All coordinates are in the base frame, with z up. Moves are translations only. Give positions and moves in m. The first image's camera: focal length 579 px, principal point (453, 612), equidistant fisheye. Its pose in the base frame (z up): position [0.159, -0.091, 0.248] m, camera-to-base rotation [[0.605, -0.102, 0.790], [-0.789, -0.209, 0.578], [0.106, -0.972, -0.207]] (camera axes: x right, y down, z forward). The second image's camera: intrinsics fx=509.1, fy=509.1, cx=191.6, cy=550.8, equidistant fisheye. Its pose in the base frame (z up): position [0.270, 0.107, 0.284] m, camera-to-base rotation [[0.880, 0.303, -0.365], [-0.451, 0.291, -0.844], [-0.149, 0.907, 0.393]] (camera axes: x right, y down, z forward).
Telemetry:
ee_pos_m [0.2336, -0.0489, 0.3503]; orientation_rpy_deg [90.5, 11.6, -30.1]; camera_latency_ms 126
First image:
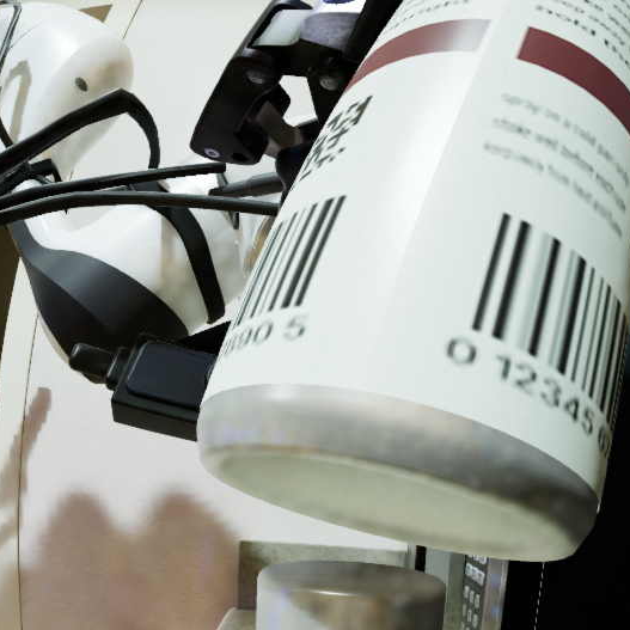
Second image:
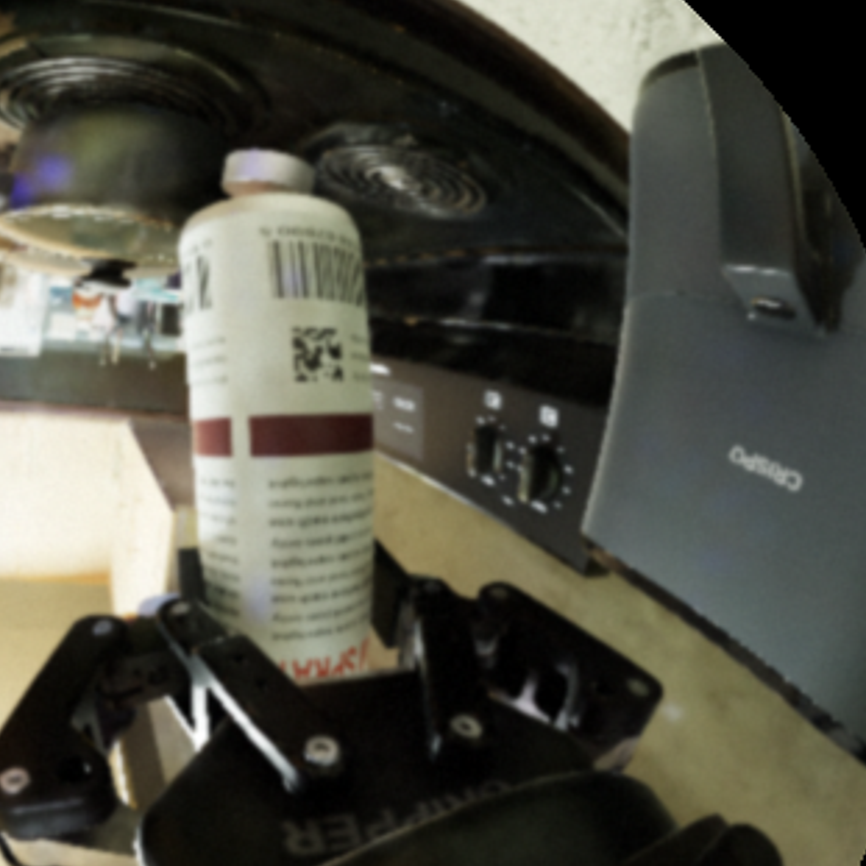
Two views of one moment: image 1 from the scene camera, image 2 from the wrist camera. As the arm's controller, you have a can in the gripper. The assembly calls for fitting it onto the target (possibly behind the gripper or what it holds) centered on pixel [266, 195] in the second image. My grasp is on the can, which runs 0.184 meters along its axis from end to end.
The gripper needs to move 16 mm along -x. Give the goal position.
[0.2176, -0.0489, 0.3503]
